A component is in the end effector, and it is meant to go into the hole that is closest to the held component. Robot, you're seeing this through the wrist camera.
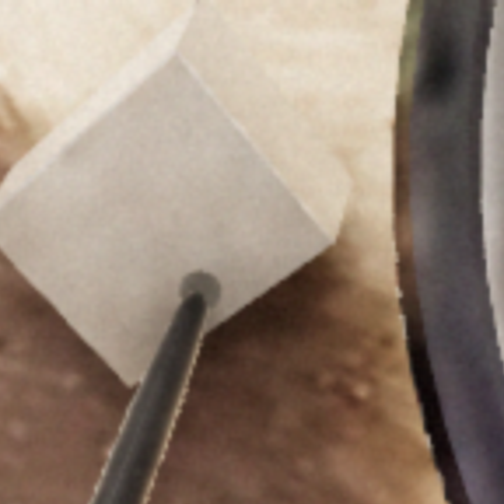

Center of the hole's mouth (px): [200, 291]
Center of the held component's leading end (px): [196, 299]
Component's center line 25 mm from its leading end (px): [164, 382]
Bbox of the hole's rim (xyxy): [179, 270, 222, 310]
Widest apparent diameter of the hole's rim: 44 px
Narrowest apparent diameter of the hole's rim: 39 px
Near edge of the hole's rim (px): [207, 272]
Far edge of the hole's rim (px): [193, 309]
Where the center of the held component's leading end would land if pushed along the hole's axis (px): [197, 299]

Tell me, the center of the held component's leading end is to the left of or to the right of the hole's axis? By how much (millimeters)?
0.0 mm

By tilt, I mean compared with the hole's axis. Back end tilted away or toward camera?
away

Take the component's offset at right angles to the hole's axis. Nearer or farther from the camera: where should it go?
nearer

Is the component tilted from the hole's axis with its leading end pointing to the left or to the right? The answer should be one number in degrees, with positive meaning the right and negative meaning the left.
0
